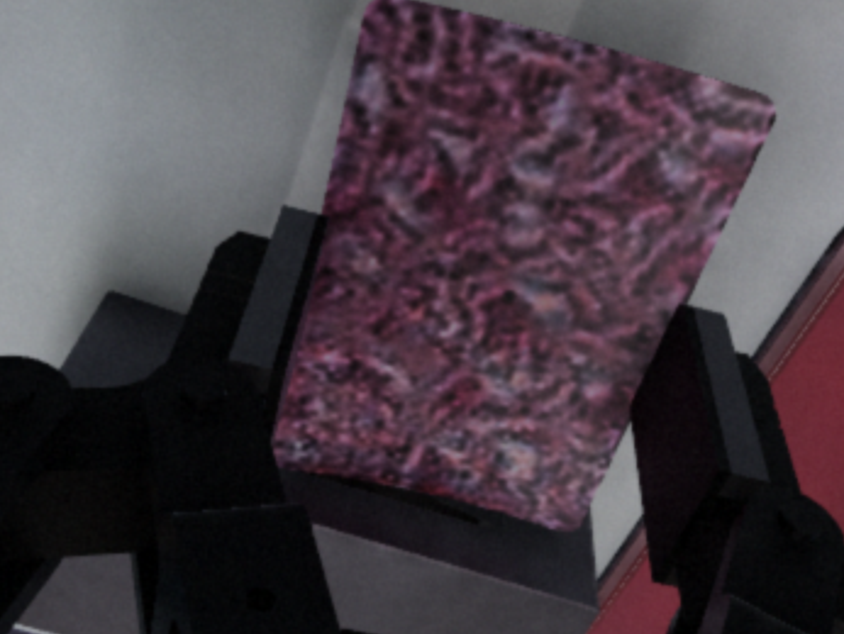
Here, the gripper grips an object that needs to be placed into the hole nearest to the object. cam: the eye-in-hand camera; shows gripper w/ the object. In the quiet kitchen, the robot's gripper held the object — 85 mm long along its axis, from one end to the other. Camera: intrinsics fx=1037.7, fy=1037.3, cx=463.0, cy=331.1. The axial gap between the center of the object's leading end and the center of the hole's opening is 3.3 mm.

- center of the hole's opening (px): (328, 470)
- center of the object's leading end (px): (424, 497)
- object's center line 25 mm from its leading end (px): (461, 391)
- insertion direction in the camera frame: [-0.36, 0.77, 0.54]
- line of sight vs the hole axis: 48°
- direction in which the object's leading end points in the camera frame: [-0.26, 0.77, 0.58]
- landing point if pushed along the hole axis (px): (418, 509)
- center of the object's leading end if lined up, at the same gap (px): (333, 457)
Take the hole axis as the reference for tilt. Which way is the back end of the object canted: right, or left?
It's canted left.
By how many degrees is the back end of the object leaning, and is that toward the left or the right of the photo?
5°, toward the left.
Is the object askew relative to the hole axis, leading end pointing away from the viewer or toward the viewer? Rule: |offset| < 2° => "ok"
away
